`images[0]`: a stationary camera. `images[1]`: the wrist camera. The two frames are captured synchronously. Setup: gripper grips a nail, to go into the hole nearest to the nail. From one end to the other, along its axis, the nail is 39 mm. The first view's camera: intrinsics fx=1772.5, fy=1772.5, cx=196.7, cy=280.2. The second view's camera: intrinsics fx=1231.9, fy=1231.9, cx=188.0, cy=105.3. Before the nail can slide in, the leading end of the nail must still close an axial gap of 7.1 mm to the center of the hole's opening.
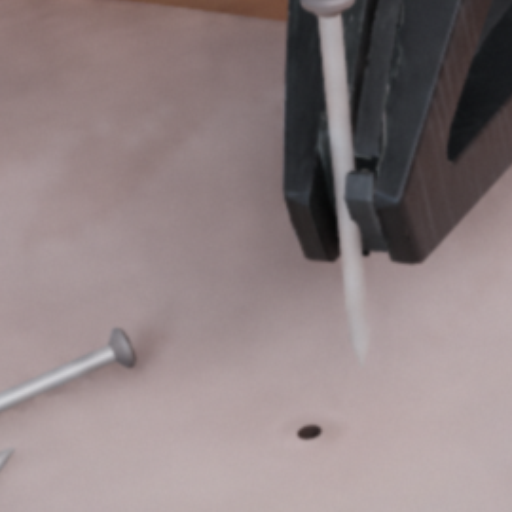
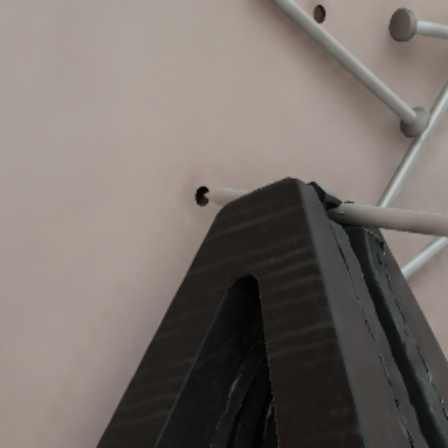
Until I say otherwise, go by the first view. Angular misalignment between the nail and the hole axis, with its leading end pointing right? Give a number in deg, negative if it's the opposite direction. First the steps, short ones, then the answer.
Leading end at (362, 366)
30 mm back along its center line: (335, 81)
If it were straight, that would be at (308, 85)
The difference has a component of 28.0 px right
At about 11.33 px/mm, that's 28.0 / 11.33 = 2.5 mm
Its rear end leans asin(2.5 / 30) = 5° that way, so its leading end points left
Final answer: -5

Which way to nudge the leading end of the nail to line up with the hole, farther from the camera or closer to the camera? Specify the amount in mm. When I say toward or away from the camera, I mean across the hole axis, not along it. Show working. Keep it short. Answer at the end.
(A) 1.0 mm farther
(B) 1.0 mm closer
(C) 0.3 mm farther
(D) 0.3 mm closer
The first view: leading end at (362, 366), hole at (309, 432)
The second view: leading end at (205, 195), hole at (202, 196)
Let g be the gap along the axis, d the offset away from the first view's camera, and s the offset to the right in the first view
s ≈ 6.3 mm
In the first view it looks 5.2 mm out along the axis: 0.83 g + 0.56 d - 0.01 s = 5.2
In the second view it looks -0.2 mm across the axis (down is positive): 0.99 d + 0.13 s = -0.2
Solving: g = 7.0 mm, d = -1.0 mm
Final answer: A

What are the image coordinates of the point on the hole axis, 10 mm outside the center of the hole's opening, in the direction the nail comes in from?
(291, 348)

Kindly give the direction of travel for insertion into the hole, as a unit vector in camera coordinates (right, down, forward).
[0.20, 0.85, 0.48]

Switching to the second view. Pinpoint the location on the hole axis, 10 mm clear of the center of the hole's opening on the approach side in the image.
(263, 203)

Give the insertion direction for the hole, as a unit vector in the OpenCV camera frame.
[-0.68, -0.03, 0.73]

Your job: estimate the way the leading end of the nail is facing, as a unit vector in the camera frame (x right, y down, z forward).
[-0.62, -0.02, 0.79]

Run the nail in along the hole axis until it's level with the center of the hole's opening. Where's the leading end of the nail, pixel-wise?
(163, 190)

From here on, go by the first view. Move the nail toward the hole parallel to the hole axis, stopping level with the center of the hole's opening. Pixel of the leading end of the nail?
(373, 425)
